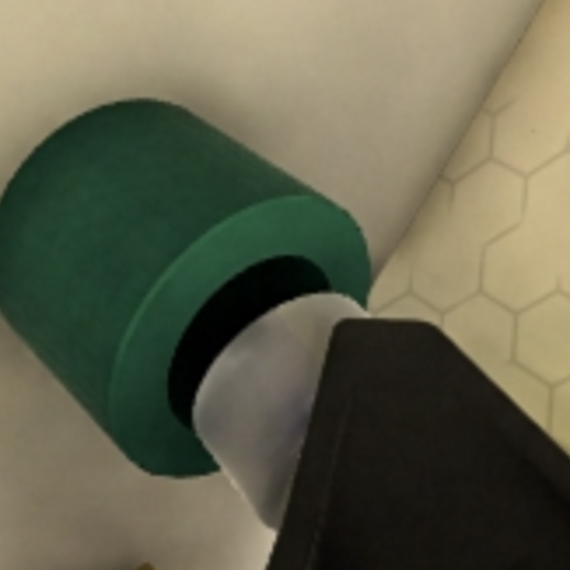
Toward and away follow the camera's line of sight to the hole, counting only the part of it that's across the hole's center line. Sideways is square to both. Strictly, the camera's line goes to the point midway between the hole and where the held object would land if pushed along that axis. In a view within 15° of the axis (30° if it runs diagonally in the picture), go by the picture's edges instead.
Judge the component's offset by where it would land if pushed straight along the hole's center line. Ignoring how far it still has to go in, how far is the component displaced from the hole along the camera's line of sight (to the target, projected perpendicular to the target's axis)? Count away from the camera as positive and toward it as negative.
+2.0 mm
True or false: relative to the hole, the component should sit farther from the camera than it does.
False
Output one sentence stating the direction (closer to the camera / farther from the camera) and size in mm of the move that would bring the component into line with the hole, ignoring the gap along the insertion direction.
Move it 2.0 mm closer to the camera.
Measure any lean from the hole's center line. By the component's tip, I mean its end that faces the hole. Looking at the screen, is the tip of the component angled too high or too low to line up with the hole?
Too high
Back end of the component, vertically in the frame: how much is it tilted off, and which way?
8°, down
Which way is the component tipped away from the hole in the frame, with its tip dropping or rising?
rising
